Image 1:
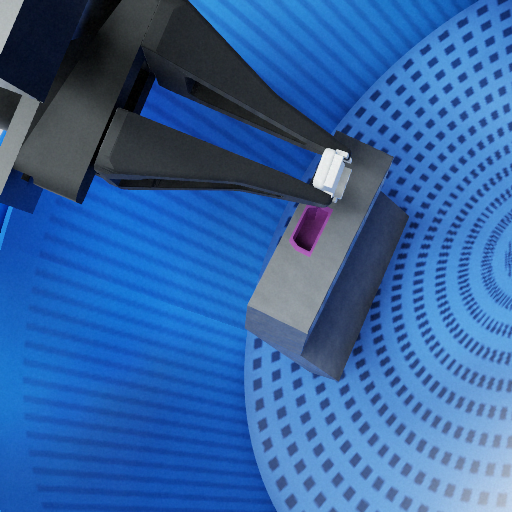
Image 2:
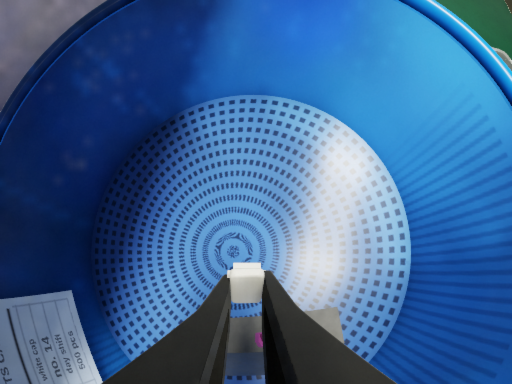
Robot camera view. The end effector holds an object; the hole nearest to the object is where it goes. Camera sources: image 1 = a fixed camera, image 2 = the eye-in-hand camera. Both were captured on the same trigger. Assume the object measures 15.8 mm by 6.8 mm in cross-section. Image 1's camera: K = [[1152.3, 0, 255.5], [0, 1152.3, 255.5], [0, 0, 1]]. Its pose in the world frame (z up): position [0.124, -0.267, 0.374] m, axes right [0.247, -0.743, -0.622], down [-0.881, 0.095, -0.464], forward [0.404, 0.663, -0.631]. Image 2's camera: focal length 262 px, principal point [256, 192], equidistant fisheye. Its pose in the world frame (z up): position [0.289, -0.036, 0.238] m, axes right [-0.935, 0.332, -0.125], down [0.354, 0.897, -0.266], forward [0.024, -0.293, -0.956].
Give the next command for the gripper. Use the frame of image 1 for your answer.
Swing the object's back end 11° right and 13° away from the camera, pivoting on its leading end. Twist it 4° clockwise, as seen from its back end. Shift the object 5.3 mm left and 6.6 mm toward the camera. Then guide it straight in.
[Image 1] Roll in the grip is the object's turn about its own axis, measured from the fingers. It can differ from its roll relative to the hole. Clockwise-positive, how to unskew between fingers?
+2°
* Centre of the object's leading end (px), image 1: [337, 182]
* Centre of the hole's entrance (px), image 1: [309, 227]
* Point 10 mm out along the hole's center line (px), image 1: [312, 219]
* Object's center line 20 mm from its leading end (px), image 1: [329, 170]
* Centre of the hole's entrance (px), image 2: [274, 338]
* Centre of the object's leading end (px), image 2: [245, 297]
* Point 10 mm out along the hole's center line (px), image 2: [271, 330]
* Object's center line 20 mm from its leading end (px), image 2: [246, 274]
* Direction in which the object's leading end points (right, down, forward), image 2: [-0.05, 0.78, 0.62]
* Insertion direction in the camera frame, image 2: [0.20, 0.85, 0.49]
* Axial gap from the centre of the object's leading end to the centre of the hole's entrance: 35.3 mm
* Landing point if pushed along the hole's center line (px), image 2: [260, 333]
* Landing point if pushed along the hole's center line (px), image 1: [328, 215]
